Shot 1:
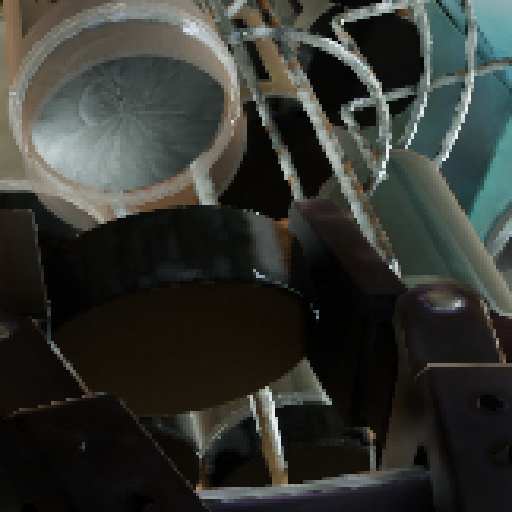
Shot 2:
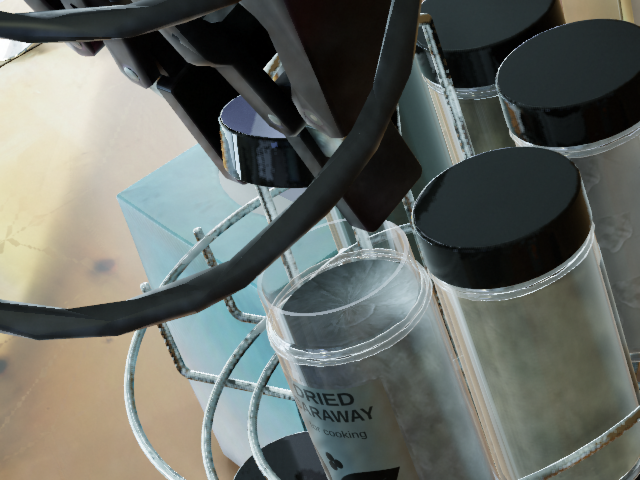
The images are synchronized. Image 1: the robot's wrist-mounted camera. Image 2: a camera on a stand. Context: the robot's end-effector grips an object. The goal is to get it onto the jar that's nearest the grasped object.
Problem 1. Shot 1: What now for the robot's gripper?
Swing the object's back end 3 degrees right and 16 degrees toward the camera, pivoting on its leading end. Shift the object 0.0072 m toward the camera. Then guide it straight on.
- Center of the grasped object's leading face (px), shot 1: (167, 287)
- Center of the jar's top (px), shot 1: (136, 148)
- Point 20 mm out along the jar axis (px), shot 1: (152, 218)
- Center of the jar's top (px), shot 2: (332, 264)
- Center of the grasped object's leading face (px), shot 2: (312, 154)
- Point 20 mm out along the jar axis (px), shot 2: (308, 201)
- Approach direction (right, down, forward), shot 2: [0.30, 0.79, 0.54]
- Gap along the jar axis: 0.0291 m
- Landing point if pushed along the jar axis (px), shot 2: (347, 247)
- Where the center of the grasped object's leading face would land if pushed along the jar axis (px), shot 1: (142, 180)
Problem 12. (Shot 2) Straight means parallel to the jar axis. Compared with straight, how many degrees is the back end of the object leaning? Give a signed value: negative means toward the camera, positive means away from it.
+9°
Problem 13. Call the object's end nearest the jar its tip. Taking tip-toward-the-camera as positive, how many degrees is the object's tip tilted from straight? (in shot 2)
9 degrees
